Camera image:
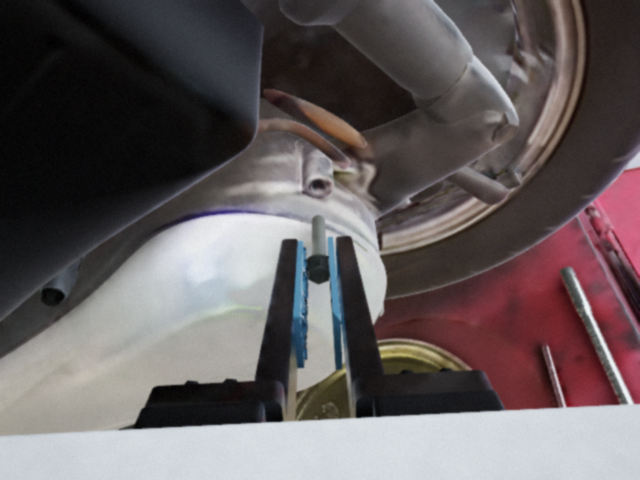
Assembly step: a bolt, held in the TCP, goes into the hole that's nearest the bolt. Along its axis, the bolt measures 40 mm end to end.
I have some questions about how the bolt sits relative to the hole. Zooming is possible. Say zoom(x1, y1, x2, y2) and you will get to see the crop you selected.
zoom(280, 170, 410, 300)
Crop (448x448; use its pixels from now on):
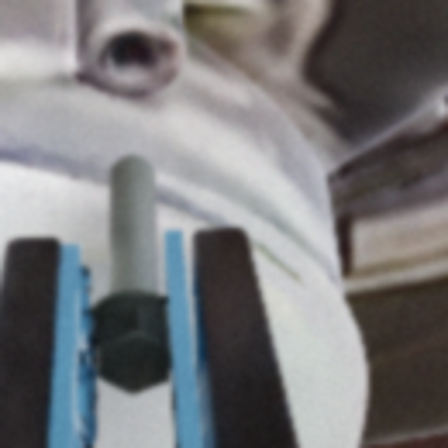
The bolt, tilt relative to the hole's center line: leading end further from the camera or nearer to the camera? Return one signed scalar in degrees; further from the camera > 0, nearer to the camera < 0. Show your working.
If it were straight, the bolt would be seen about 46° from end-on
It's seen about 32° from end-on
Its rear end leans 46 - 32 = 14° nearer to the camera, so its leading end points further from the camera
So: 14
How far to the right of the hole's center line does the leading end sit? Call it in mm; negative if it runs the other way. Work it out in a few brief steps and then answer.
Leading end at x=132, y=172, hole at x=130, y=60
Gap along the axis ≈ 17.9 mm
Pushed straight in, it lands at x=129, y=77
Its miss has a component of 1.8 px to the left
Scale that way ≈ 7.36 px/mm
Offset = 1.8 / 7.36 = 0.2 mm
So: -0.2
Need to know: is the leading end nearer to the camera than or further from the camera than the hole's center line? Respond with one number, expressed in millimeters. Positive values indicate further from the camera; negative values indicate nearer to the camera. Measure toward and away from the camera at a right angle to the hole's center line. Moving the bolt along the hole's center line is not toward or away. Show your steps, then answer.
Leading end at x=132, y=172, hole at x=130, y=60
Gap along the axis ≈ 17.9 mm
Pushed straight in, it lands at x=129, y=77
Its miss has a component of 16.8 px further from the camera
Scale that way ≈ 5.41 px/mm
Offset = 16.8 / 5.41 = 3.1 mm
So: 3.1
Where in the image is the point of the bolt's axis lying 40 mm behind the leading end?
x=134, y=365
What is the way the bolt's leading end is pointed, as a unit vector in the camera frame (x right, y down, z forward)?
[-0.01, -0.57, 0.82]
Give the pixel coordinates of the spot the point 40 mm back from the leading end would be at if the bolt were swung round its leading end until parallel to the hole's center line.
x=140, y=426
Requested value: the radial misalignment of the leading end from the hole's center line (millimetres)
3.1 mm
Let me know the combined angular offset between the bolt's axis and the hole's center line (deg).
14°
